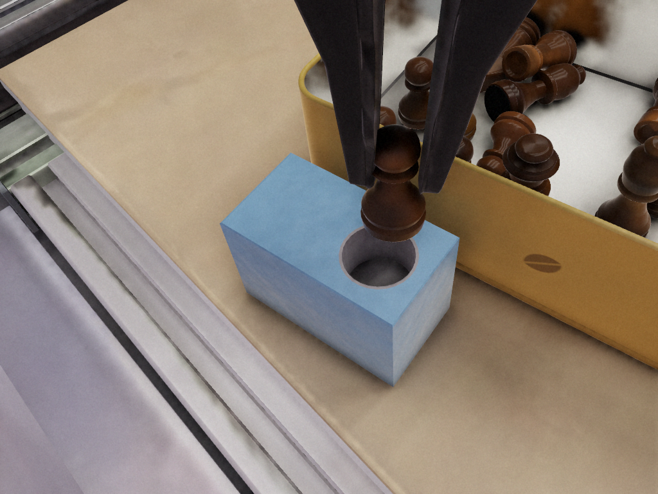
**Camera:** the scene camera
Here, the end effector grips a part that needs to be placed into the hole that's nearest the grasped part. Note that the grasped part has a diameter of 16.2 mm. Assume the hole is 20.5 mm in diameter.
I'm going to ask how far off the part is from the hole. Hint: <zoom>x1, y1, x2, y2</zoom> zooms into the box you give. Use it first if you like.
<zoom>250, 100, 500, 350</zoom>
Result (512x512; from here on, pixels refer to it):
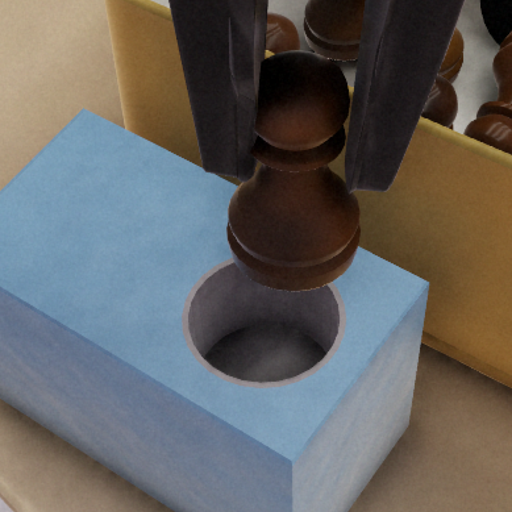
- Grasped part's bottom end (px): (292, 248)
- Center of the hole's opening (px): (263, 317)
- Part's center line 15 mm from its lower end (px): (294, 157)
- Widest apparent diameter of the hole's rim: 151 px
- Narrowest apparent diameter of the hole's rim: 124 px
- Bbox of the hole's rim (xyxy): [188, 257, 339, 382]
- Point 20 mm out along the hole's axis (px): (259, 226)
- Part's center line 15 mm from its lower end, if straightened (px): (292, 168)
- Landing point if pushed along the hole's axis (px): (293, 326)
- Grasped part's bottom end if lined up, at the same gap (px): (260, 239)
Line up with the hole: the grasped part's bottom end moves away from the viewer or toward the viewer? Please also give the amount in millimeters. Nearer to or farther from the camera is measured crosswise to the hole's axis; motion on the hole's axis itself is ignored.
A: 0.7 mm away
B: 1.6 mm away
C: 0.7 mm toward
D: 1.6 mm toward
B
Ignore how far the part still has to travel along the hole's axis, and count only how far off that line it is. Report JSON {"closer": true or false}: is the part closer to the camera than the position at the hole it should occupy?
{"closer": true}
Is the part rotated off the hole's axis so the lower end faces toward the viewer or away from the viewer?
Toward
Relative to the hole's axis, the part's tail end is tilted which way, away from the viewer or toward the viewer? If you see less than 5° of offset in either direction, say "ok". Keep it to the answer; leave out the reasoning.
Away
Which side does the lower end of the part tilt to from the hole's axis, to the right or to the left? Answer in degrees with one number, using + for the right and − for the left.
-1
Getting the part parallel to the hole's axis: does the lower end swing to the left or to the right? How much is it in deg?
1° right
